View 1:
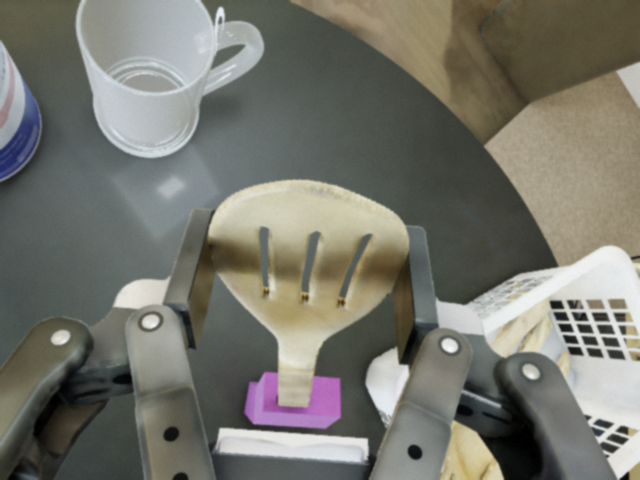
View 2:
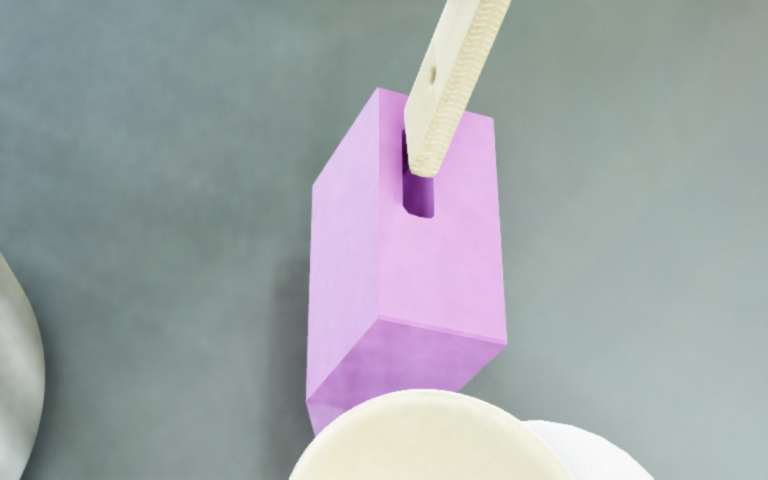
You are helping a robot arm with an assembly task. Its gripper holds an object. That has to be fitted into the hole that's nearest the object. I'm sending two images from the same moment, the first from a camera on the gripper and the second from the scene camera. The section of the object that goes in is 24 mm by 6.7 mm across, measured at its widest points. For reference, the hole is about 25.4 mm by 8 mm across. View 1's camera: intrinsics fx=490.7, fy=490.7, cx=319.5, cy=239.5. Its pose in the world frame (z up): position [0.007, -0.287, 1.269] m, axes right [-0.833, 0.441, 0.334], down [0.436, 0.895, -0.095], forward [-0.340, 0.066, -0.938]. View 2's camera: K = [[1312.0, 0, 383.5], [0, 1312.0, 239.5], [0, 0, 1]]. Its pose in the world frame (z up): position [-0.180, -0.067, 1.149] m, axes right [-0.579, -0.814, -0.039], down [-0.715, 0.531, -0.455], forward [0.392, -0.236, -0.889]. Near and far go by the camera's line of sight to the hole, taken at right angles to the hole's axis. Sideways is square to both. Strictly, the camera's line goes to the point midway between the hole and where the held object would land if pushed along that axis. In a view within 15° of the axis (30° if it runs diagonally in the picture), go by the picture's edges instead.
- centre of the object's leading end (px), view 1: [293, 402]
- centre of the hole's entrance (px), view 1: [291, 400]
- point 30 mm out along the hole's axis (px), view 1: [300, 390]
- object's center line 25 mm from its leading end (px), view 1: [294, 397]
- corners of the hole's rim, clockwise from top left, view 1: [276, 394], [307, 396], [306, 406], [275, 404]
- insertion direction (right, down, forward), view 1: [-0.27, 0.52, 0.81]
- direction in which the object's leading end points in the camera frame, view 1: [-0.08, 0.46, 0.88]
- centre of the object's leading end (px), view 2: [417, 147]
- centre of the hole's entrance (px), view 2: [417, 172]
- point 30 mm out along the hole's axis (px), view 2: [474, 98]
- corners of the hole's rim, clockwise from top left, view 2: [401, 125], [432, 133], [434, 220], [402, 213]
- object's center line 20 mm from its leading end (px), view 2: [446, 82]
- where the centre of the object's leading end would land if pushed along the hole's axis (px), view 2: [402, 167]
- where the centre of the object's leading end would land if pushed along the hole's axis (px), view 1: [291, 405]
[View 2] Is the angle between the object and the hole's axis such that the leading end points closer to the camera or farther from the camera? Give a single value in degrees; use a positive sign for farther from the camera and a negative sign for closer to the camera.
-7
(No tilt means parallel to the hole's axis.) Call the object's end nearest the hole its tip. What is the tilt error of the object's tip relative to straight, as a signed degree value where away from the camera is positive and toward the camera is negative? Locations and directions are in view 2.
-7°
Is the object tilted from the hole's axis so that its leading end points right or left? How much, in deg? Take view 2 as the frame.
10° right
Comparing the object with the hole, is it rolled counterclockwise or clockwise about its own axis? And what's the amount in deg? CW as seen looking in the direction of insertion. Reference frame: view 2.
1° clockwise
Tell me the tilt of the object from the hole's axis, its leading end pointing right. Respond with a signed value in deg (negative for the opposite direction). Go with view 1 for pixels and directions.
11
